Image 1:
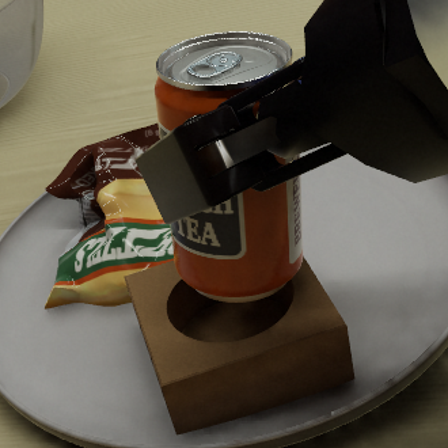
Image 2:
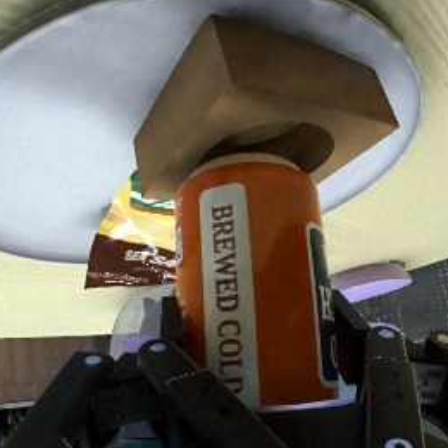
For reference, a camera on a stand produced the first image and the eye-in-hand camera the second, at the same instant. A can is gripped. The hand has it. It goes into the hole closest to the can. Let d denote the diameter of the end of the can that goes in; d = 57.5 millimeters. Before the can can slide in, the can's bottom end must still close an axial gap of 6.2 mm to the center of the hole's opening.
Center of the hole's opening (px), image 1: (229, 297)
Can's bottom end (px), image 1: (239, 272)
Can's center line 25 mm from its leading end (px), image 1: (236, 226)
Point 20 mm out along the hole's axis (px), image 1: (221, 263)
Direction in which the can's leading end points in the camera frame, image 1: [0.13, 0.83, 0.54]
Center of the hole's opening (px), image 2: (266, 161)
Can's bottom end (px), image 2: (244, 180)
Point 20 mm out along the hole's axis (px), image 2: (278, 205)
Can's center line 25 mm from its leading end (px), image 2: (249, 238)
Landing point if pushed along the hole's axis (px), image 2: (241, 167)
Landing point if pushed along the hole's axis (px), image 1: (241, 283)

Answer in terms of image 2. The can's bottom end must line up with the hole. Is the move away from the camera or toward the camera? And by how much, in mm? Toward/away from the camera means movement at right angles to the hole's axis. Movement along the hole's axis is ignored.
0.2 mm toward

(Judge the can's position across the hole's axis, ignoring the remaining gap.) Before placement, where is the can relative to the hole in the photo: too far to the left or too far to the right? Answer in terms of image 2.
It's too far to the left.

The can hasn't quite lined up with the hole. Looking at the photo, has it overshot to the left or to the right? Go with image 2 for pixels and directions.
It has overshot to the left.

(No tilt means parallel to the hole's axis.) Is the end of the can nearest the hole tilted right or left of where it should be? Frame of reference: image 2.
right

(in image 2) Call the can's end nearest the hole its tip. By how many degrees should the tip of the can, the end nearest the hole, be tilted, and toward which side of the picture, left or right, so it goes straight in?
7° to the left

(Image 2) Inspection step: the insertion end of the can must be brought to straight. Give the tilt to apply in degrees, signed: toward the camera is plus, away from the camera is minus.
3°

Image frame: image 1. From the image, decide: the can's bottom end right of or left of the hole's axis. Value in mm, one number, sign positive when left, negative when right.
-7.0

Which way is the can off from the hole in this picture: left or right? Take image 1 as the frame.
right

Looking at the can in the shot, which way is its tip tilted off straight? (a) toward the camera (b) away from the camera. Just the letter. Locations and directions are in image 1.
a

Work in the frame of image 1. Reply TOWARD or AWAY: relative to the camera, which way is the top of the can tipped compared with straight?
AWAY
